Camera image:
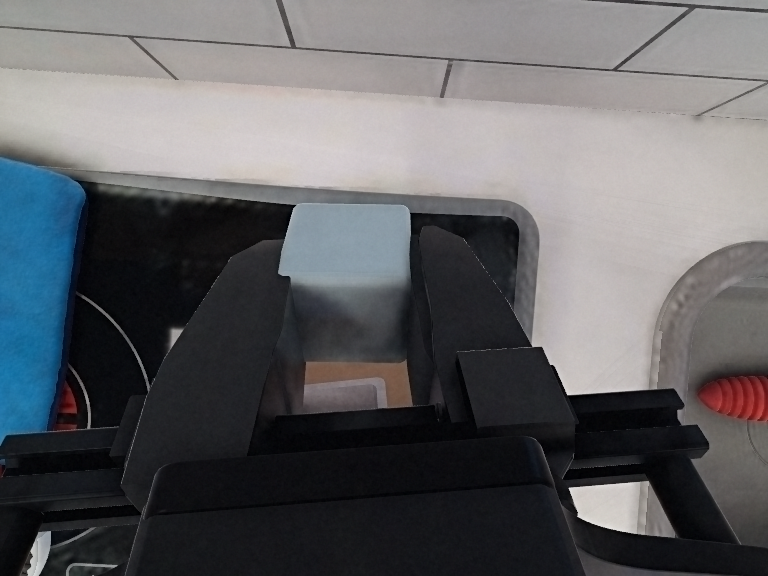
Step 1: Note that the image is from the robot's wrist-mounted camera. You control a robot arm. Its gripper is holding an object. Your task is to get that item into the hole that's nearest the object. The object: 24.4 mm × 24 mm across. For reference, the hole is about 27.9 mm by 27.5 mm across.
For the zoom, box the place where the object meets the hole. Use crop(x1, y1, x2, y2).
crop(200, 80, 630, 510)
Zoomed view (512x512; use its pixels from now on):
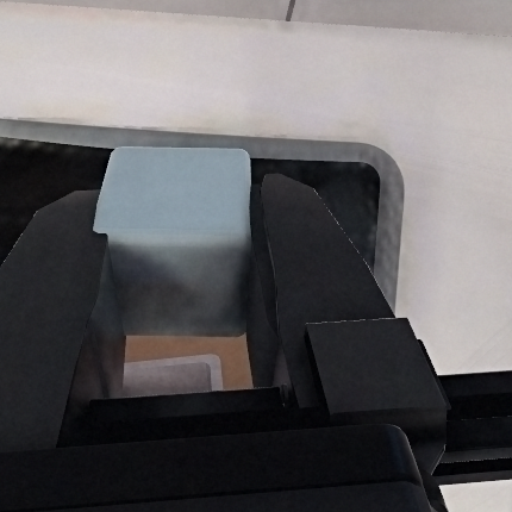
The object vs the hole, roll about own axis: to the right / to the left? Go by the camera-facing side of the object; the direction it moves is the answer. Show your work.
Across its leading end, its midline runs from [117, 287] to [245, 290]
Matched to the hole, that would run from [116, 292] to [245, 285]
So it's rolled about 5° to the left
So: left
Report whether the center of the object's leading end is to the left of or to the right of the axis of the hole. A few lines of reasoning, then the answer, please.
Leading end at [181, 289], hole at [148, 412]
Gap along the axis ≈ 31.4 mm
Pushed straight in, it lands at [198, 405]
Its miss has a component of 49.8 px to the right
Scale that way ≈ 4.65 px/mm
Offset = 49.8 / 4.65 = 10.7 mm
So: right
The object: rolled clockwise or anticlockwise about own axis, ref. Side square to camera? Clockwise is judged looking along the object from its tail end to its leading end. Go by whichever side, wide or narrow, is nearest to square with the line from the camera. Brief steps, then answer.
Across its leading end, its midline runs from [117, 287] to [245, 290]
Square to the camera, that would run from [116, 293] to [245, 284]
So it's rolled about 7° clockwise
So: clockwise
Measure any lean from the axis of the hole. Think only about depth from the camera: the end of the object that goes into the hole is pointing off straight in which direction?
Away from the camera
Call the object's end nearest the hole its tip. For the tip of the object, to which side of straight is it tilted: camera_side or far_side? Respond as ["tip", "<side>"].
["tip", "far_side"]
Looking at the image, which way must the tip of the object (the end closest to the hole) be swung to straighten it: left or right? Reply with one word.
right
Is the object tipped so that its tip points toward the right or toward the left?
Its tip points toward the left.
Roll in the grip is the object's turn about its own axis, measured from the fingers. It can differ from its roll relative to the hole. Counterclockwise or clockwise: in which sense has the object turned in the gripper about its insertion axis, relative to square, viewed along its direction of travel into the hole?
Clockwise
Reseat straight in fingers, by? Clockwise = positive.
-6°
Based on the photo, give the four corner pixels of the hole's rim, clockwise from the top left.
[92, 373], [209, 361], [216, 458], [75, 473]
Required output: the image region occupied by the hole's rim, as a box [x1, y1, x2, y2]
[75, 361, 216, 473]
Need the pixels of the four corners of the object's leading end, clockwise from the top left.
[126, 244], [245, 246], [246, 341], [107, 338]
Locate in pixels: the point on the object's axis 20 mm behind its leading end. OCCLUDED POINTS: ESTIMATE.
[176, 207]
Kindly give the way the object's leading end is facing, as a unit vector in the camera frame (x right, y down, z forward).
[0.00, 0.72, 0.69]
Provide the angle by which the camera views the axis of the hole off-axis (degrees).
43°
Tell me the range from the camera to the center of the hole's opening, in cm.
13.1 cm
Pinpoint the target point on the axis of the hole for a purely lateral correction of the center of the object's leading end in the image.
[124, 296]
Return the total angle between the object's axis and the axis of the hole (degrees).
13°
